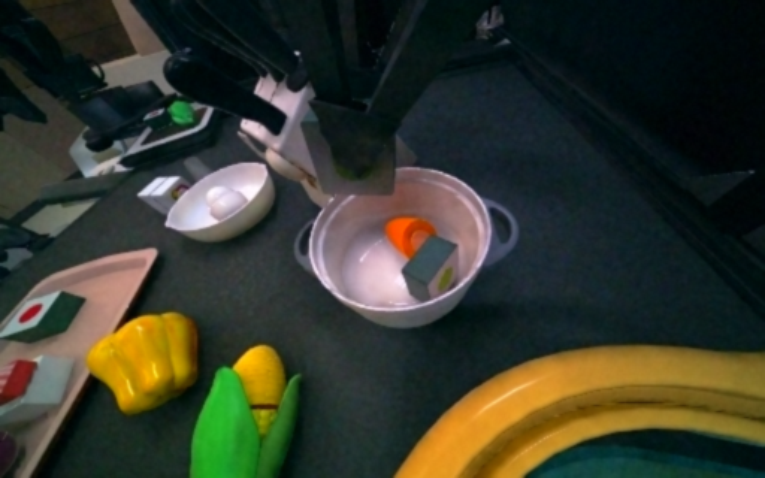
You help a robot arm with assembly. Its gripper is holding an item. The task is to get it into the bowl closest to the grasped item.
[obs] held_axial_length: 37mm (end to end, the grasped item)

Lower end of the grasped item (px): (360, 182)
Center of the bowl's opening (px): (393, 223)
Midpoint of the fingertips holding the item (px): (356, 153)
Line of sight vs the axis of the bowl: 42 deg
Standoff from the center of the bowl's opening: 35.4 mm
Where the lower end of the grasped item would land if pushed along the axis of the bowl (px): (374, 224)
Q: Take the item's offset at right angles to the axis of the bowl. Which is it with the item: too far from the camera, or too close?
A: Too far from the camera, 3.2 mm.
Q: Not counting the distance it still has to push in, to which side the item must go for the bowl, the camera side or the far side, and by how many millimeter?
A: To the camera side, 3.2 mm.
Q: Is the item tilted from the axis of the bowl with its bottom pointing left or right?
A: Left
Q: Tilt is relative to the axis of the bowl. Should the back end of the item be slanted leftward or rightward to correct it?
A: It should be slanted leftward.
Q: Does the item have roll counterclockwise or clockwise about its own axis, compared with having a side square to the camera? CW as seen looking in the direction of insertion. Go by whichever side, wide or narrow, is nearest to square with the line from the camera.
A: Clockwise
